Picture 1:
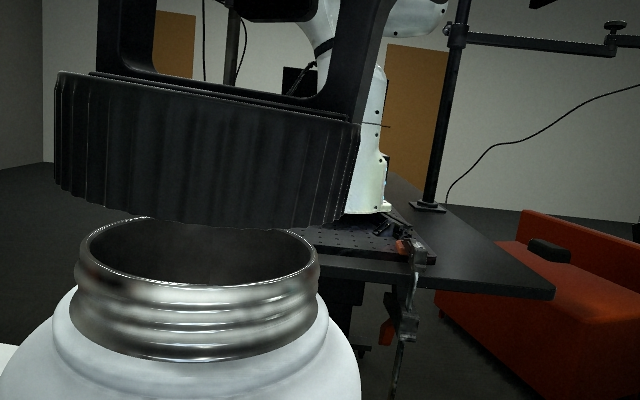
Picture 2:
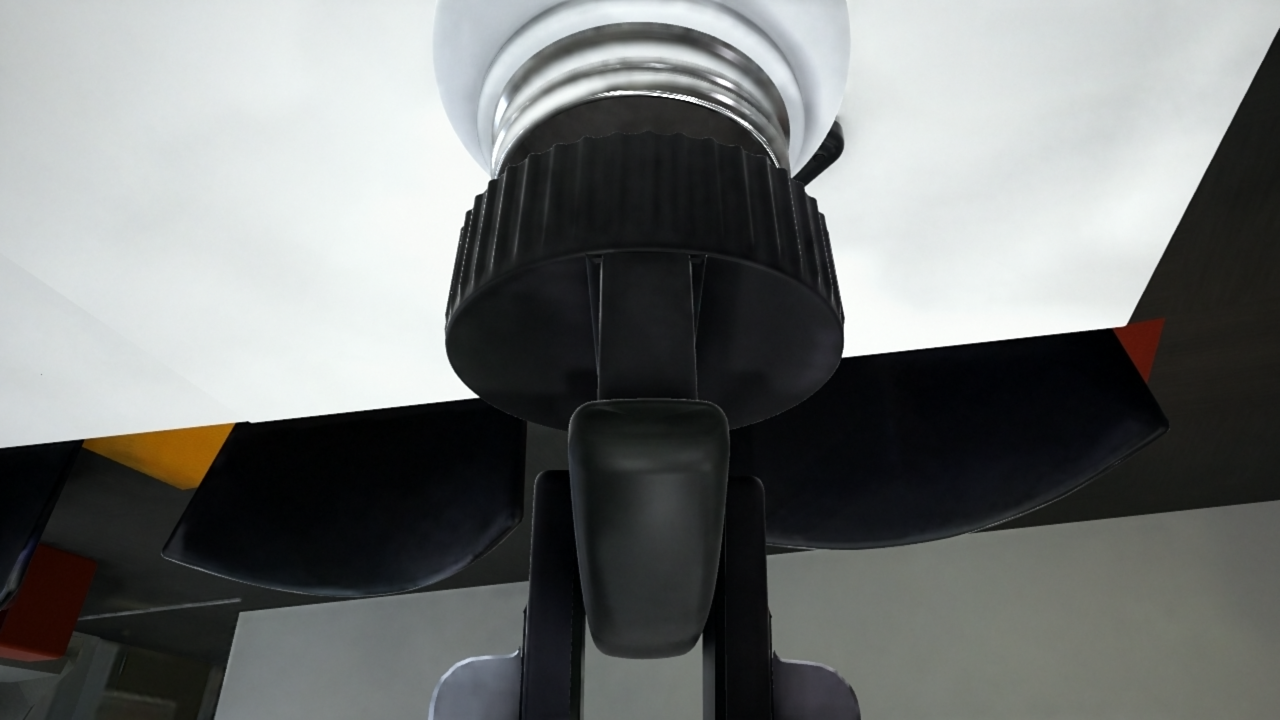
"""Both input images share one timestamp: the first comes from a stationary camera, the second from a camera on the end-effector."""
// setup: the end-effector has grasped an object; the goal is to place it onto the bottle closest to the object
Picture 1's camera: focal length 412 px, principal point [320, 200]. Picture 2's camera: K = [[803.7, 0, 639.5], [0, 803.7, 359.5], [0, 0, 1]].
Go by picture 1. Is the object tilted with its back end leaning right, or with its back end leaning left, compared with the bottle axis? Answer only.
right

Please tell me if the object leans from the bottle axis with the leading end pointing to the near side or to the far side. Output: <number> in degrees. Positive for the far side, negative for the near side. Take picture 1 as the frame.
1

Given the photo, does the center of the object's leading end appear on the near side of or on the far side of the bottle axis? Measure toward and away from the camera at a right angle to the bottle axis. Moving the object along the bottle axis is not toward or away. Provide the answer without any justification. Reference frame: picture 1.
far side

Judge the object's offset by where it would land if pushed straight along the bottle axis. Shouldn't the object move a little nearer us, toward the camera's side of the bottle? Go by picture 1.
Yes
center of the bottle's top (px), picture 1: [207, 240]
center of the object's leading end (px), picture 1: [212, 188]
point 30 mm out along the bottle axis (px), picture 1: [217, 123]
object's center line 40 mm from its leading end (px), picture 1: [233, 23]
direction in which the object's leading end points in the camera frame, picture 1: [-0.17, 0.97, 0.19]
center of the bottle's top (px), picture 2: [639, 206]
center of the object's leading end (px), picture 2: [644, 259]
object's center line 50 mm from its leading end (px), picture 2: [645, 519]
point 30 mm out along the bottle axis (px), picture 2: [638, 335]
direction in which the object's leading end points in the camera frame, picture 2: [0.00, -0.88, 0.47]
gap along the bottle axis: 13.5 mm
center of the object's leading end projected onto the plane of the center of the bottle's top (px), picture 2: [644, 205]
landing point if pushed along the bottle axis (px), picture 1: [208, 239]
